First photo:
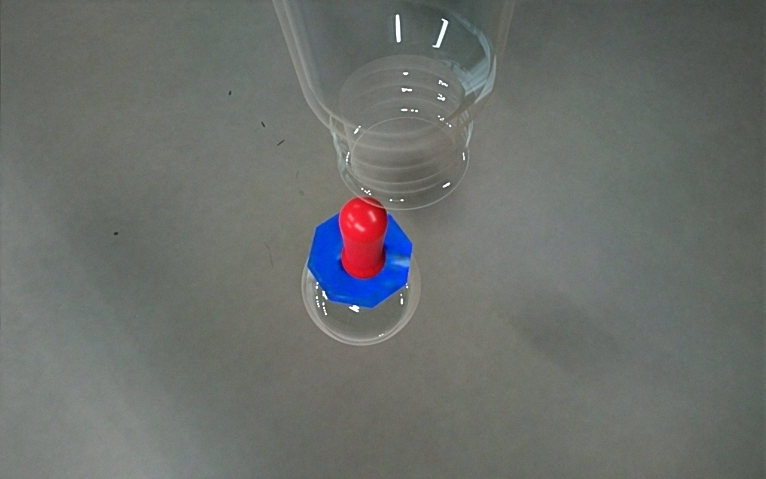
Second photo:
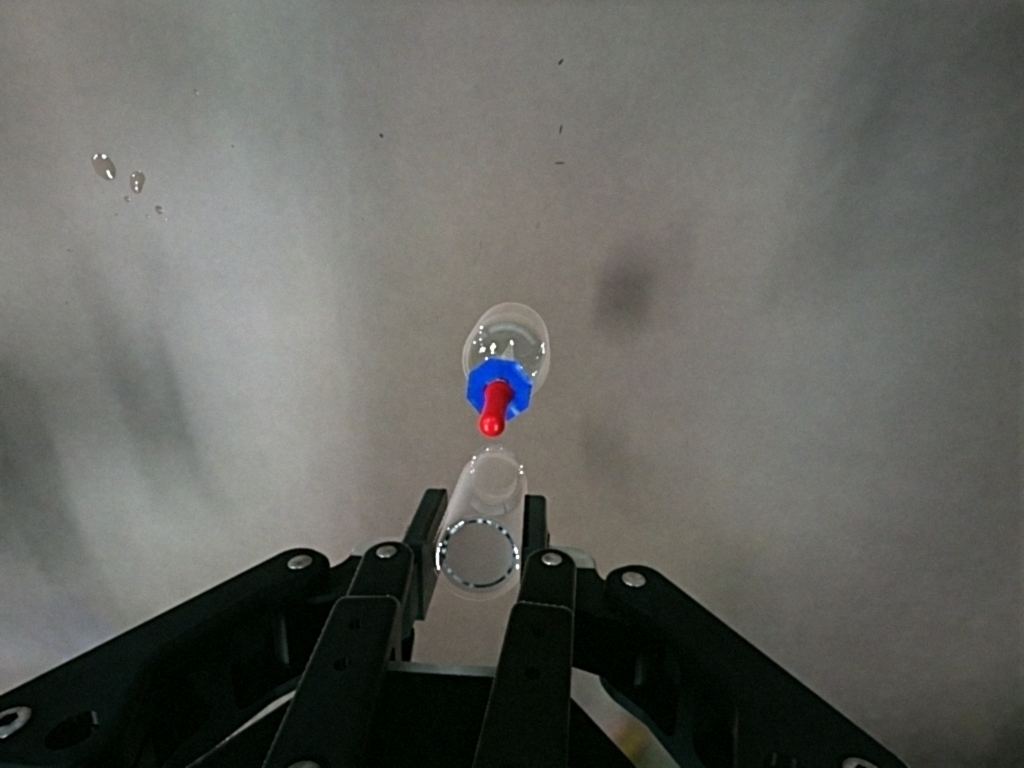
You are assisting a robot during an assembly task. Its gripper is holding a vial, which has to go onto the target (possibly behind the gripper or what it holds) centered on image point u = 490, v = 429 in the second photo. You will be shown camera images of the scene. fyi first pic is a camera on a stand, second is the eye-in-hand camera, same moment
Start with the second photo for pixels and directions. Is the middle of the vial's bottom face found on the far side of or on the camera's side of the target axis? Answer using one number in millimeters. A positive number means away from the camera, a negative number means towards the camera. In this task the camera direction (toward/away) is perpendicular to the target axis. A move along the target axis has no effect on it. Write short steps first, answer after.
The second photo: leading end at (496, 469), target at (490, 429)
The first photo: leading end at (403, 157), target at (363, 212)
Let g be the gap along the axis, d the offset away from the second photo's camera, and s the offset to the right in the second photo
s ≈ 6.1 mm
In the second photo it looks 15.9 mm out along the axis: 0.48 g + 0.87 d - 0.02 s = 15.9
In the first photo it looks 9.9 mm out along the axis: 0.37 g - 0.8 d + 0.48 s = 9.9
Solving: g = 26.8 mm, d = 3.7 mm
Answer: 3.7

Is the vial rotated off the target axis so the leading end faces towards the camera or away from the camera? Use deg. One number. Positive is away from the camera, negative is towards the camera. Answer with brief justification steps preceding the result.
If it were straight, the vial would be seen about 33° from end-on
It's seen about 20° from end-on
Its back end leans 33 - 20 = 13° towards the camera, so its leading end points away from the camera
Answer: 13
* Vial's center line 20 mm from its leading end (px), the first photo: (397, 58)
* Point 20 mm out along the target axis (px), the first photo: (363, 175)
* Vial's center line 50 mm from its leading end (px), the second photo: (485, 521)
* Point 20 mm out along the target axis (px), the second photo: (485, 451)
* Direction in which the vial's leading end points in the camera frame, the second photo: [0.04, -0.17, 0.98]
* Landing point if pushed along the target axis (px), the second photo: (502, 438)
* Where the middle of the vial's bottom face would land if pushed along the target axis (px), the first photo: (392, 212)

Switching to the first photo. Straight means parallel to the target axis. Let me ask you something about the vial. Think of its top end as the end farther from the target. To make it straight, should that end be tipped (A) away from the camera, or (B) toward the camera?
B

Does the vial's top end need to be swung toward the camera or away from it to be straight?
The top end needs to be swung toward the camera.
